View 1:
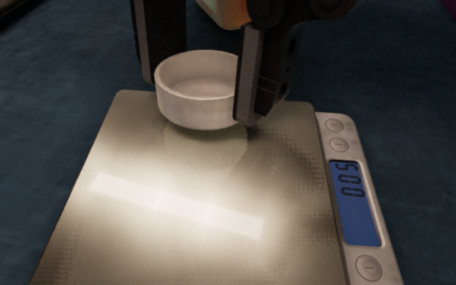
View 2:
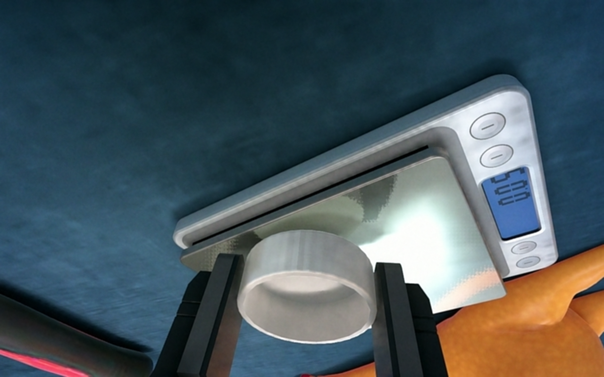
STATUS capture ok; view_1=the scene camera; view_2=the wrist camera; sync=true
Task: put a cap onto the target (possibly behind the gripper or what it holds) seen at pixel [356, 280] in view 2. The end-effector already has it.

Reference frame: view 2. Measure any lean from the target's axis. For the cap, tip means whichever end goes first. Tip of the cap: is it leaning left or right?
Right.
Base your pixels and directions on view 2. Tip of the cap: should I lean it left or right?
Left.
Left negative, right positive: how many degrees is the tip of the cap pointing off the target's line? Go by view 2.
4.3°
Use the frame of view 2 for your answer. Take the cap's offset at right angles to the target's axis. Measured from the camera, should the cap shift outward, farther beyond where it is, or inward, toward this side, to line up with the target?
Outward
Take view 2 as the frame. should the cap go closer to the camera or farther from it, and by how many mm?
farther from the camera, 28 mm
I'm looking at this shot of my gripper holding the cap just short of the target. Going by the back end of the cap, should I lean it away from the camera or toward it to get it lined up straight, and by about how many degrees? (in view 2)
Away from the camera, 5.9°
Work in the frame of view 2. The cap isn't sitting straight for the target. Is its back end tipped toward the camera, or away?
Toward
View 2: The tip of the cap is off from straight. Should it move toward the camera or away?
toward
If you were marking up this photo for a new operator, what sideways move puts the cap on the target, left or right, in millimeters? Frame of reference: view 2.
Right, 16 mm
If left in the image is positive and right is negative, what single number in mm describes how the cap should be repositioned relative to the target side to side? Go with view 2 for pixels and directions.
-16 mm
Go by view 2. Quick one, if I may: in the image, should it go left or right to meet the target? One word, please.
right
